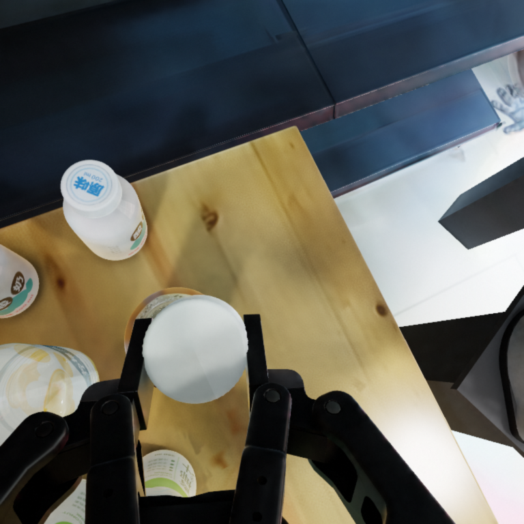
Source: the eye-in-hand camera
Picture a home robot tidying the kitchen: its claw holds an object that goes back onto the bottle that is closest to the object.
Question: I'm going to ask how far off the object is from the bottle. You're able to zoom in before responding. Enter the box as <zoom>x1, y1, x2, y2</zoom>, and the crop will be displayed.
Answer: <zoom>100, 210, 300, 410</zoom>
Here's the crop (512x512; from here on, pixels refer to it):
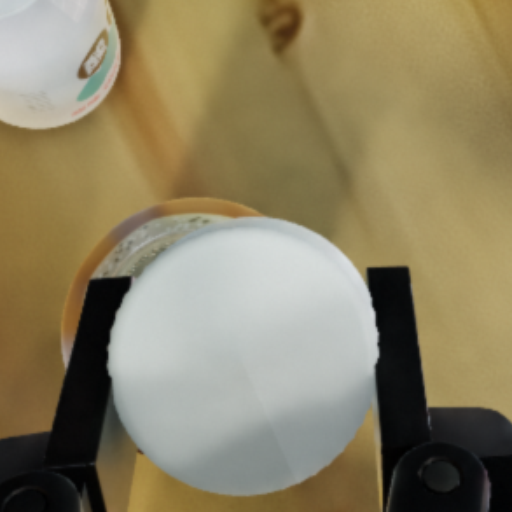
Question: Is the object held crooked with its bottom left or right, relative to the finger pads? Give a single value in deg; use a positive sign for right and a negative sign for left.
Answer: 2
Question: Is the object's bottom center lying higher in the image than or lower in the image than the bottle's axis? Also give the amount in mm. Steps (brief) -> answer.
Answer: Bottom at (253, 342), bottle at (188, 313)
Gap along the axis ≈ 39.4 mm
Pushed straight on, it lands at (248, 348)
Its miss has a component of 34.5 px toward the bottom of the picture
Scale that way ≈ 5.35 px/mm
Offset = 34.5 / 5.35 = 6.4 mm
=> Lower, 6.4 mm
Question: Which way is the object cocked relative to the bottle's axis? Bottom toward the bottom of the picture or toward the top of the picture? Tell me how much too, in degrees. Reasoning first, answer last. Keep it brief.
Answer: Bottom at (253, 342)
10 mm back along its center line: (247, 354)
If it were straight, that would be at (255, 340)
The difference has a component of 14.4 px toward the bottom of the picture
At about 6.97 px/mm, that's 14.4 / 6.97 = 2.1 mm
Its tail end leans asin(2.1 / 10) = 12° that way, so its bottom points toward the top of the picture
=> Up, 12 deg
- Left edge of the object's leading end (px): (126, 338)
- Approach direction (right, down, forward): [-0.16, 0.21, 0.96]
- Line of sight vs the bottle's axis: 4 deg
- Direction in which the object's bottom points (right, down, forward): [-0.05, 0.01, 1.00]
